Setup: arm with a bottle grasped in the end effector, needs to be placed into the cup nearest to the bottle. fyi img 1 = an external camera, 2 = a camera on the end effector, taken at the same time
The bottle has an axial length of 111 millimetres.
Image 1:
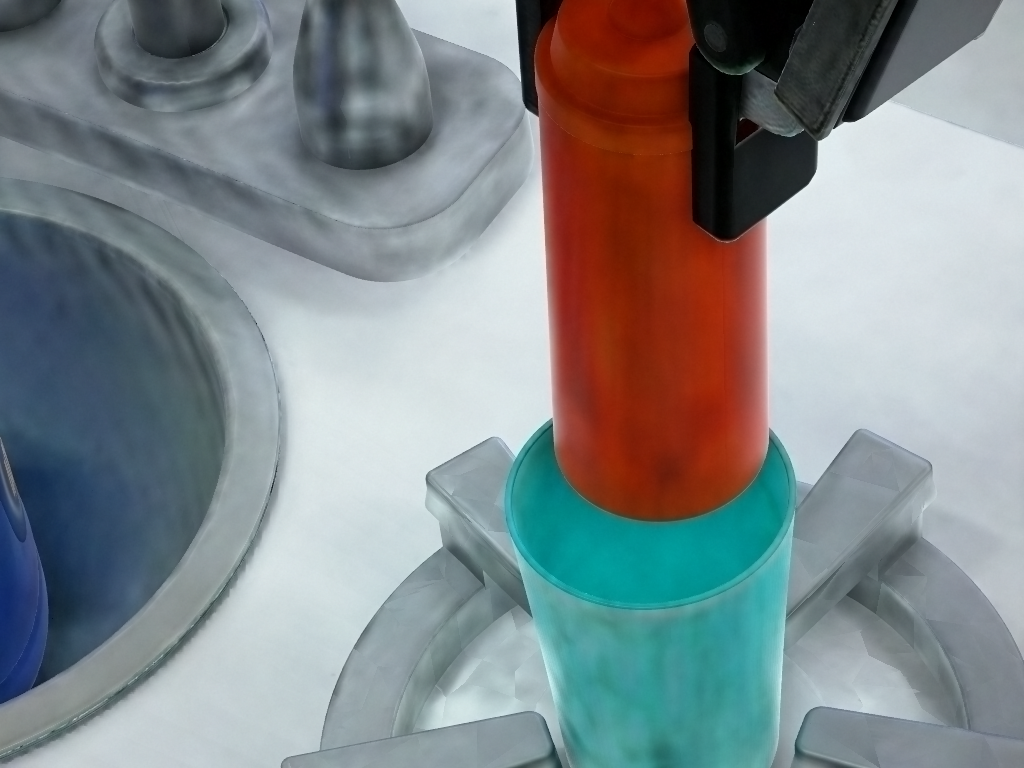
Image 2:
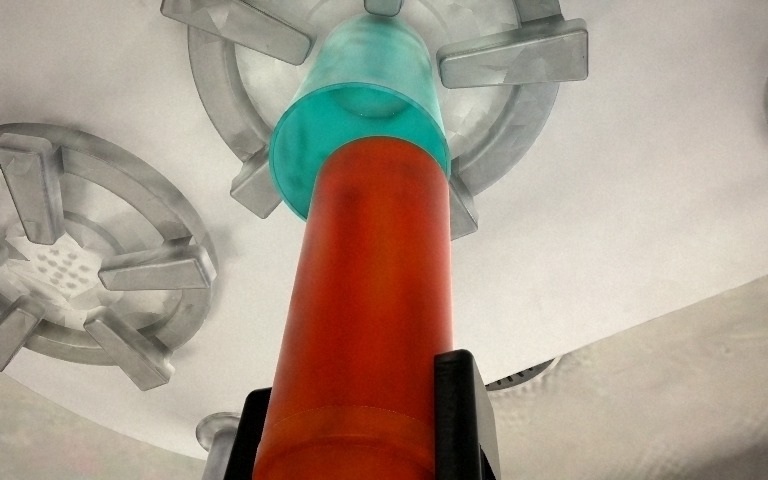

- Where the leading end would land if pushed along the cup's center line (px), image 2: (382, 185)
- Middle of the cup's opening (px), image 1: (649, 493)
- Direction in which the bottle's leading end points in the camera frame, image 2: [0.06, -0.62, 0.78]
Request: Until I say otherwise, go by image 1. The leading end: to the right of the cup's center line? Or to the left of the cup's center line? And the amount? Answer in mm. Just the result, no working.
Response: 2.6 mm right
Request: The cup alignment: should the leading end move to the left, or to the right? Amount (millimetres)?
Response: 2.6 mm left
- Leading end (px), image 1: (661, 444)
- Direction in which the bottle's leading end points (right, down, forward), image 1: [0.07, 0.67, 0.74]
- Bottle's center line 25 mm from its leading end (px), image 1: (656, 342)
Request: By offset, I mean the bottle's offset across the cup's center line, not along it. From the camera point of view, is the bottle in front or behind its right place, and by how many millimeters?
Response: Behind, 7.7 mm
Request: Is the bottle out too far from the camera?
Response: Yes
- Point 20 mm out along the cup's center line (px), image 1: (643, 413)
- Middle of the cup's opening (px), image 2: (359, 168)
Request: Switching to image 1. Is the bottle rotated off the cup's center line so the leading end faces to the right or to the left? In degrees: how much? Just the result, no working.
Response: 1° left
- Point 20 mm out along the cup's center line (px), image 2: (352, 211)
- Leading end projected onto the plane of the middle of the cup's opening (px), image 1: (662, 457)
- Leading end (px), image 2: (381, 192)
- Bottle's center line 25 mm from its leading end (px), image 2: (375, 251)
